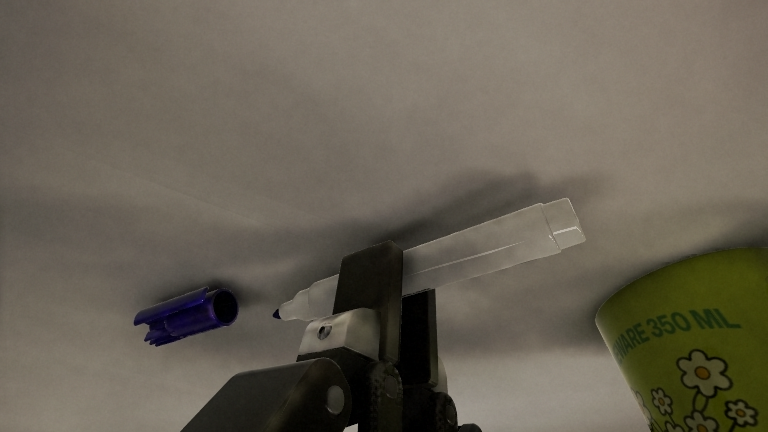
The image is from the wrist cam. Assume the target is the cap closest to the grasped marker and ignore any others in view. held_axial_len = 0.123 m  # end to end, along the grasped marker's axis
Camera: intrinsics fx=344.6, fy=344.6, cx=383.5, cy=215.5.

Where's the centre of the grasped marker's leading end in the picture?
[273, 315]

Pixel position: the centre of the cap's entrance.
[225, 306]

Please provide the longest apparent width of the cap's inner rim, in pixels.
32

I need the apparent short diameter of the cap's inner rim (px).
24

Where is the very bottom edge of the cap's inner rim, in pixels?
[228, 322]

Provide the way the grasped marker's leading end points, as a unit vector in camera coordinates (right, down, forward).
[-0.81, 0.35, 0.47]

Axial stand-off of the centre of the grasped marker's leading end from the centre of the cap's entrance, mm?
12 mm

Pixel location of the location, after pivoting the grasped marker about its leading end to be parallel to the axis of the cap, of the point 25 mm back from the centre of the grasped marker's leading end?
[324, 301]

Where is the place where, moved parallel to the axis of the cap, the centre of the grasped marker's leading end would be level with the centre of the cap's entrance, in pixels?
[250, 322]

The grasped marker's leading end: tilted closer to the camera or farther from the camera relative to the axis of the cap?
Farther

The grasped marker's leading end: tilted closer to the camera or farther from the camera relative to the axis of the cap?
Farther

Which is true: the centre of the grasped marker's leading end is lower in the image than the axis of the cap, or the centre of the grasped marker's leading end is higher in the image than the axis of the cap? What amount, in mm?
9 mm lower

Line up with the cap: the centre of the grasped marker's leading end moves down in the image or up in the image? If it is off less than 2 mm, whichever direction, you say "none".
Up

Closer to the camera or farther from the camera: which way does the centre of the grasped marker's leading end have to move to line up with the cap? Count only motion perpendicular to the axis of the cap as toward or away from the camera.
Closer

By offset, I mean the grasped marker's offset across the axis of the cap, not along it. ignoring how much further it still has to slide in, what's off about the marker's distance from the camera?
it's too far
